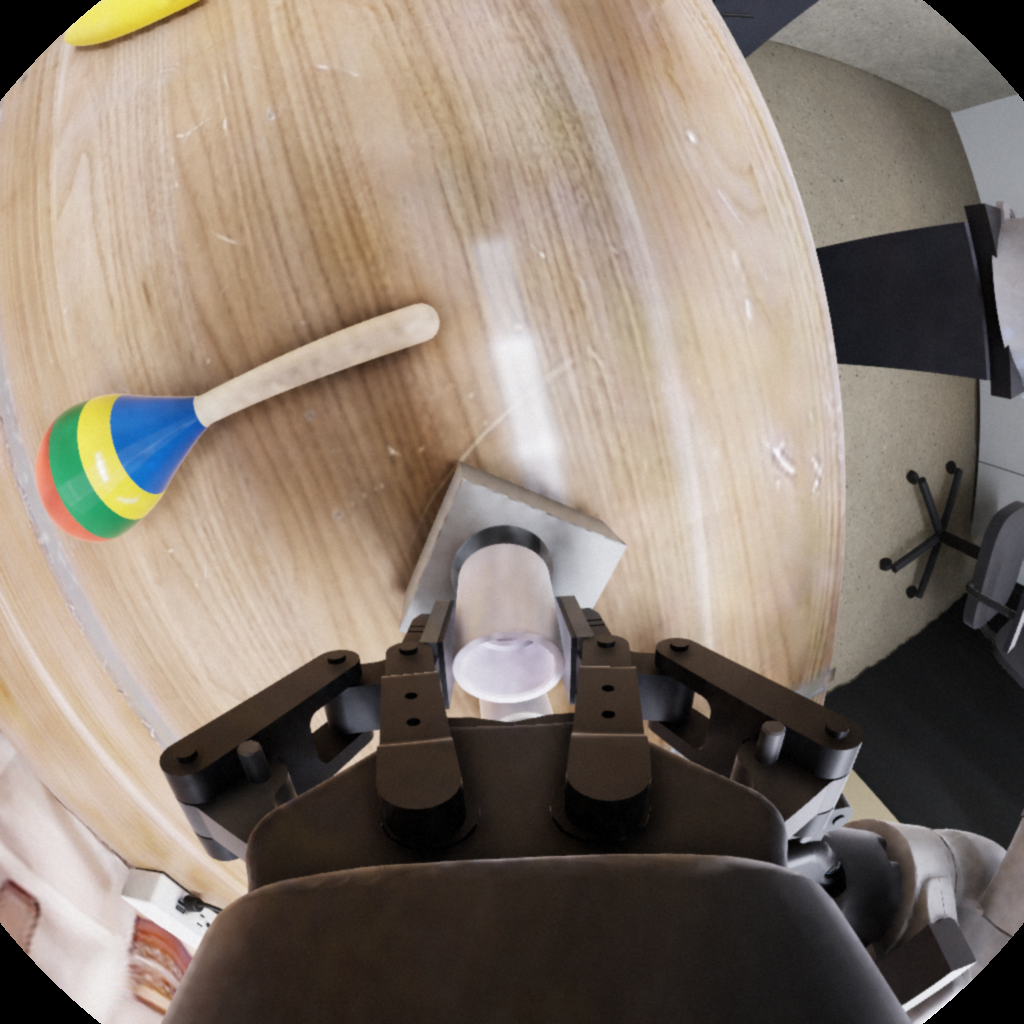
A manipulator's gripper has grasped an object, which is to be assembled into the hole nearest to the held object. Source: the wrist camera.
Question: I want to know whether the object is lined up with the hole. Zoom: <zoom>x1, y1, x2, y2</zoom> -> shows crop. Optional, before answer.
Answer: <zoom>380, 460, 620, 700</zoom>
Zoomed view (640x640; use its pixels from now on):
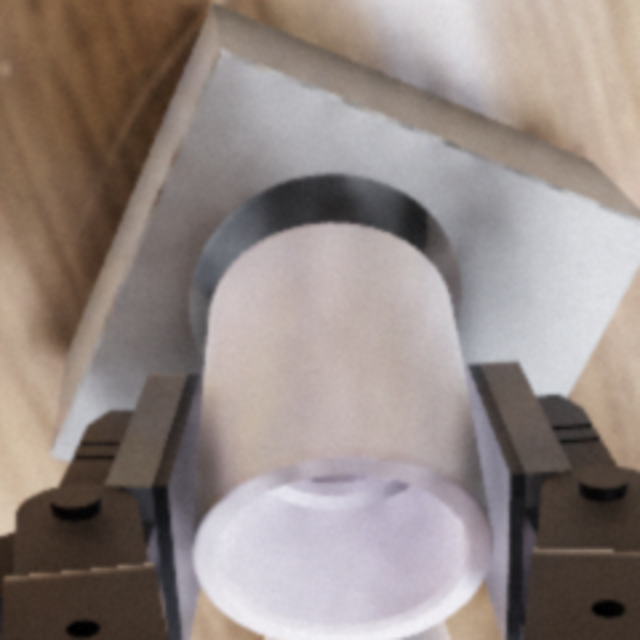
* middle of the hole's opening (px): (327, 304)
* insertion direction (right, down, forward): [-0.14, -0.30, 0.95]
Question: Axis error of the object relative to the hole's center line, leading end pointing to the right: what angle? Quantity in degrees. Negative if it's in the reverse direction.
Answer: 8
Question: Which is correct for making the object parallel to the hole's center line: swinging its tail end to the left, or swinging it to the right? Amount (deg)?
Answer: 8° right
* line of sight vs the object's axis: 39°
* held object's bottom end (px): (330, 321)
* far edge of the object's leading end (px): (358, 407)
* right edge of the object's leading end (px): (450, 298)
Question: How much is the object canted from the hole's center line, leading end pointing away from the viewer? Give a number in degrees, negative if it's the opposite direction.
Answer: -11
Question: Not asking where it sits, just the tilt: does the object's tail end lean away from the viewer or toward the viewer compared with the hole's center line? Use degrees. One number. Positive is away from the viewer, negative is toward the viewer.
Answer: 11
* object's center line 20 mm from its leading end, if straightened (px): (350, 390)
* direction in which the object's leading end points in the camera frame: [-0.05, -0.50, 0.87]
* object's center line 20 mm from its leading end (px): (335, 419)
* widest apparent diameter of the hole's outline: 274 px
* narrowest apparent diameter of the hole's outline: 245 px
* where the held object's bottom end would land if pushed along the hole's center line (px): (326, 304)
